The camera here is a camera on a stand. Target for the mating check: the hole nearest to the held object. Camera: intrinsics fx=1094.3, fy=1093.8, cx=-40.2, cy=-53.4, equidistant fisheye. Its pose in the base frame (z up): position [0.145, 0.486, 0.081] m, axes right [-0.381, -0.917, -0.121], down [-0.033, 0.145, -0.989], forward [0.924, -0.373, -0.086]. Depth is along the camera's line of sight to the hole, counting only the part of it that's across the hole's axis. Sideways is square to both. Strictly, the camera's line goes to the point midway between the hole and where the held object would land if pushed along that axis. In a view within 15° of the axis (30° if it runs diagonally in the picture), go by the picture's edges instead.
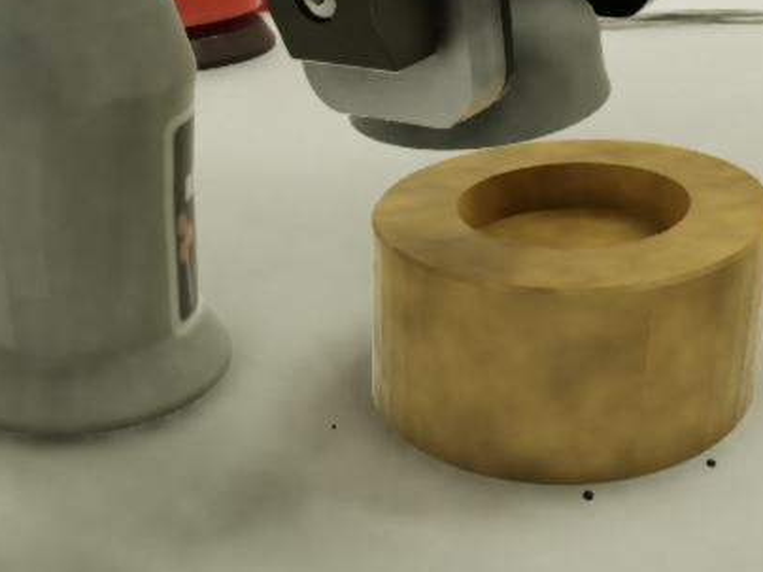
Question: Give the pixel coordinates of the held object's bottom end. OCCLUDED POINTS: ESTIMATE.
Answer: (479, 96)
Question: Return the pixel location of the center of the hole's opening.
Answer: (573, 201)
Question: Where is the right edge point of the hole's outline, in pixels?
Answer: (690, 196)
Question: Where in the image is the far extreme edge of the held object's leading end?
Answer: (483, 54)
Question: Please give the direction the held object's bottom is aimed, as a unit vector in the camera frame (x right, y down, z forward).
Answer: [0.21, 0.97, 0.13]
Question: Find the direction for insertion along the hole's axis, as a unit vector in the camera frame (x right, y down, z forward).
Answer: [0.12, 0.99, 0.09]
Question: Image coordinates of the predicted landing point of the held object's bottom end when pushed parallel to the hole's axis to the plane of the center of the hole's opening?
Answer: (480, 254)
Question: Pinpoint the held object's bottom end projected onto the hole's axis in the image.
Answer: (574, 56)
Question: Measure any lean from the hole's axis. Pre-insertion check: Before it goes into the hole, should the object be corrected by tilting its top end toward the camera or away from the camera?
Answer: Its top end should be tilted 5° away from the camera.
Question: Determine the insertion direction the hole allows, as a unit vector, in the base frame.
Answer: [0.00, 0.00, -1.00]
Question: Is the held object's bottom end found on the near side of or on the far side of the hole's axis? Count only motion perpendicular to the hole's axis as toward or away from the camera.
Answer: Near side
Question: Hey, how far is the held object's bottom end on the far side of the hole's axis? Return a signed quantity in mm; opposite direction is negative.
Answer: -17
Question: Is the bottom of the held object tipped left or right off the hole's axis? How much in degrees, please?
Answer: 3° right
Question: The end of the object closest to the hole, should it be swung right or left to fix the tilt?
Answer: It should be swung left.
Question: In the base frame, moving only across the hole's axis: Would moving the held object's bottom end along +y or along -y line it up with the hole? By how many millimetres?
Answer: 20 mm -y
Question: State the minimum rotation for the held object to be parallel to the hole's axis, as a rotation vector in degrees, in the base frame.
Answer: [6, 1, 0]
